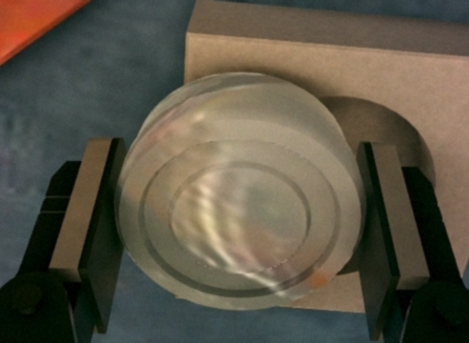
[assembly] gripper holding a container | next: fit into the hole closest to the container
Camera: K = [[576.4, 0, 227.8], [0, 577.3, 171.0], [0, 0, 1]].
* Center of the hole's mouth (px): (327, 194)
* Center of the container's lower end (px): (240, 167)
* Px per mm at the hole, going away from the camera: 3.3
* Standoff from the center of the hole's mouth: 4.8 mm
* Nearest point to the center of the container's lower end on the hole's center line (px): (330, 204)
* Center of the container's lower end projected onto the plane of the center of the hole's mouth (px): (240, 158)
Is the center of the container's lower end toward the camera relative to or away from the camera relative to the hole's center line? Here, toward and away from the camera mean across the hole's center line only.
Toward
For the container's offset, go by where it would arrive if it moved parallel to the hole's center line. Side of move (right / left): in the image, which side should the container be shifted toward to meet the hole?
Right
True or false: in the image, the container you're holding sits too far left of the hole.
True
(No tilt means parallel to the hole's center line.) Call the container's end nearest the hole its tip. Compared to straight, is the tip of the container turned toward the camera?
Yes
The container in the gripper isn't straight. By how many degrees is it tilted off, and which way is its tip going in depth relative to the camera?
3.5°, tip toward the camera
